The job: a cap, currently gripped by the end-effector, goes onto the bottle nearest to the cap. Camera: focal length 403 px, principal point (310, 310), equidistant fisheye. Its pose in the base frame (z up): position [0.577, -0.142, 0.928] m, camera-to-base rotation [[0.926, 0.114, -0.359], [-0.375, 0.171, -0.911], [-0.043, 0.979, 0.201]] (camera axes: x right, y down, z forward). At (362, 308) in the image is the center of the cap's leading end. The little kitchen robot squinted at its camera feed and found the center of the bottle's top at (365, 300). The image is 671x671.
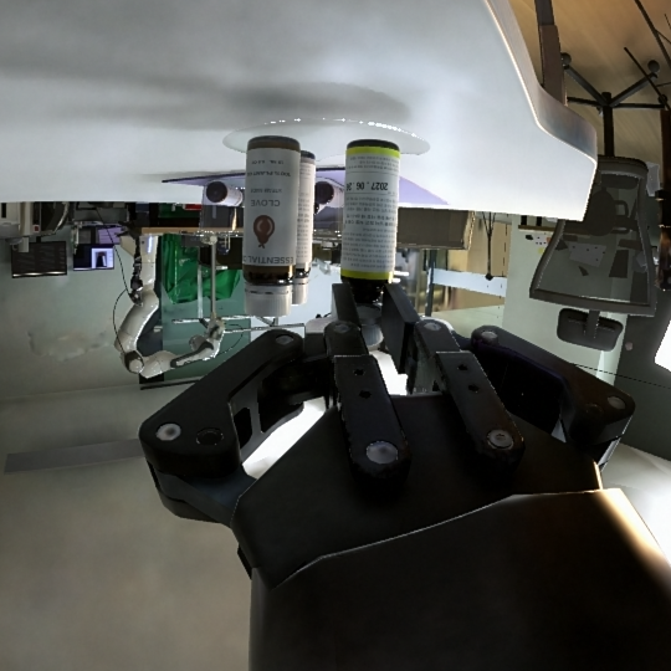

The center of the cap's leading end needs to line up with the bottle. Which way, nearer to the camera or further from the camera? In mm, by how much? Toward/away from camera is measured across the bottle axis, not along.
Unclear from this view: somewhere between 10.0 mm nearer and 4.0 mm further. I'd look again from closer, or from another side.
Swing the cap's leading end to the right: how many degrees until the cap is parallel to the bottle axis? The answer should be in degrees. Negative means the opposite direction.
0
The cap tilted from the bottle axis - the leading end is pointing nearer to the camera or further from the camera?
nearer
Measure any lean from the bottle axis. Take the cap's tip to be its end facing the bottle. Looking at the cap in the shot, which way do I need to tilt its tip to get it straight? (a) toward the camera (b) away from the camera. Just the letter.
b
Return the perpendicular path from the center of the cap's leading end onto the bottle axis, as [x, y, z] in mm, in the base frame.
[0.8, -1.3, 0.0]
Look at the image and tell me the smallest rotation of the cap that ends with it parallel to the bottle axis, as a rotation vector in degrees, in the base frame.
[-10, 2, 0]
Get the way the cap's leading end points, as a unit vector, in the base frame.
[0.04, 0.18, -0.98]
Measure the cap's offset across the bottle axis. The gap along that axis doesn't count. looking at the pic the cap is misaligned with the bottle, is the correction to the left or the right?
to the right
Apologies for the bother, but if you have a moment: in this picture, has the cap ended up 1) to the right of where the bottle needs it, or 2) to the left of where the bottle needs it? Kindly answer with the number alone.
2
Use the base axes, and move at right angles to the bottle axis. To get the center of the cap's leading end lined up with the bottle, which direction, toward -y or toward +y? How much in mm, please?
1.3 mm -y
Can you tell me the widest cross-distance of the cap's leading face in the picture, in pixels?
48
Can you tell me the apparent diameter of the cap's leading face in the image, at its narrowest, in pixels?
18
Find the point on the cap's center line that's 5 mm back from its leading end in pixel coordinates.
(361, 319)
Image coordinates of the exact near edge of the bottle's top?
(365, 303)
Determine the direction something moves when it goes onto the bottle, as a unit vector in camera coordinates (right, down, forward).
[0.04, -0.98, -0.20]
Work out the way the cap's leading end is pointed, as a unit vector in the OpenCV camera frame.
[0.01, -0.93, -0.38]
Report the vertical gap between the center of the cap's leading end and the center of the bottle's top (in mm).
3.8
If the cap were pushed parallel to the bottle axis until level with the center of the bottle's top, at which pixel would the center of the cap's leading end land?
(362, 300)
